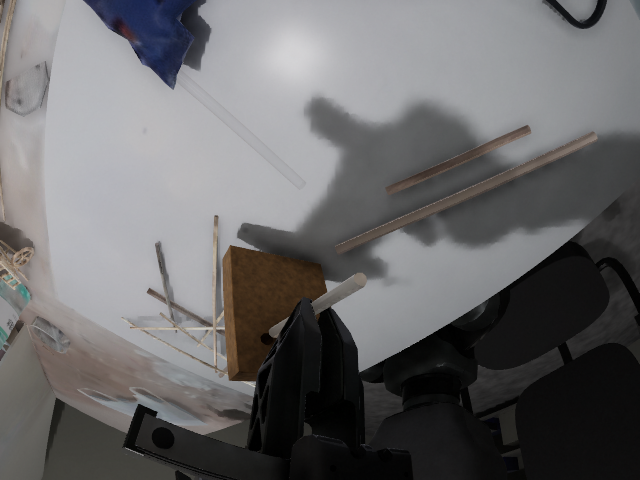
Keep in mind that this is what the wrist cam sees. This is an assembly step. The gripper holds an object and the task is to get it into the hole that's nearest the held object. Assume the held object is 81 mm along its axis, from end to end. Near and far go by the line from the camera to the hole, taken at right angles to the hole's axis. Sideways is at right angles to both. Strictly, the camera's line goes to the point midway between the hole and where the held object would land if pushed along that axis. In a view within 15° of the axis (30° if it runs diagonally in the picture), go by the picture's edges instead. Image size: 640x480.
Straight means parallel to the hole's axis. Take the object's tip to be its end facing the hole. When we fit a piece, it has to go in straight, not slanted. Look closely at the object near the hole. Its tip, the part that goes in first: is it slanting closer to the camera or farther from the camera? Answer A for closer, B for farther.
B
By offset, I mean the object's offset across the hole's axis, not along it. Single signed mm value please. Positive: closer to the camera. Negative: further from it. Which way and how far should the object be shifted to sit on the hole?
5.0
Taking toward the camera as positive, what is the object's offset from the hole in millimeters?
-5.0 mm
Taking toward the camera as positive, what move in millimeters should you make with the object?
5.0 mm
